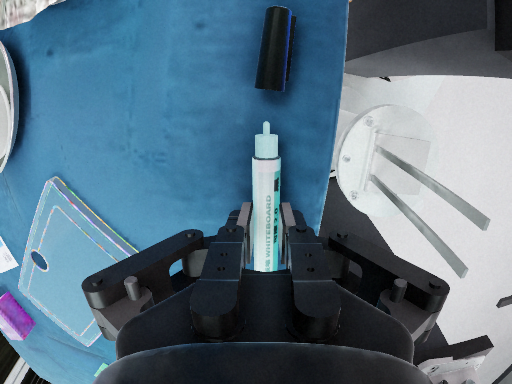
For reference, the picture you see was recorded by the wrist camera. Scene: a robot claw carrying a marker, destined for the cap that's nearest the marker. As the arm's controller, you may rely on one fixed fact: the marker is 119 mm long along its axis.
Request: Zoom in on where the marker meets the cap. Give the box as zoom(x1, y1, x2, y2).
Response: zoom(220, 50, 360, 190)
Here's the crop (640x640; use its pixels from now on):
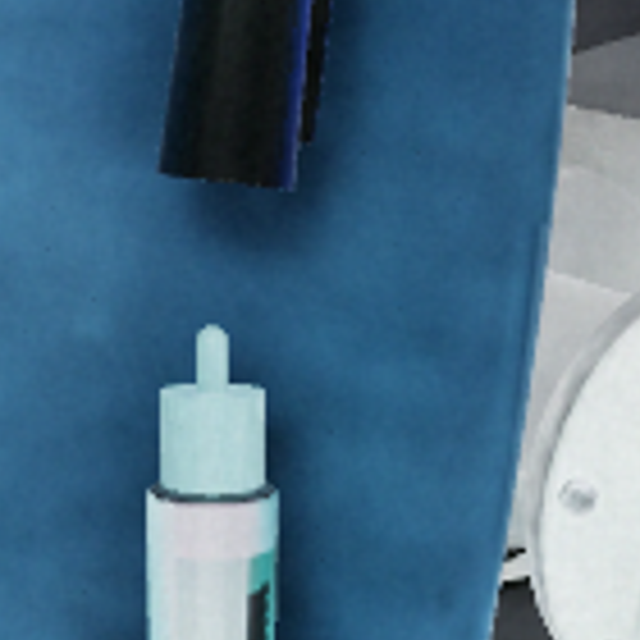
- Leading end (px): (212, 326)
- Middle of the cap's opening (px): (224, 182)
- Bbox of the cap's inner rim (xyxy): [166, 175, 283, 189]
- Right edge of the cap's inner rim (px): (283, 190)
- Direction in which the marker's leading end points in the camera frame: [-0.01, -0.93, -0.36]
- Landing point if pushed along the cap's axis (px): (229, 183)
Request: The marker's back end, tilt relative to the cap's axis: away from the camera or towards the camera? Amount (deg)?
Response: 1° towards
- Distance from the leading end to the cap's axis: 2.2 mm
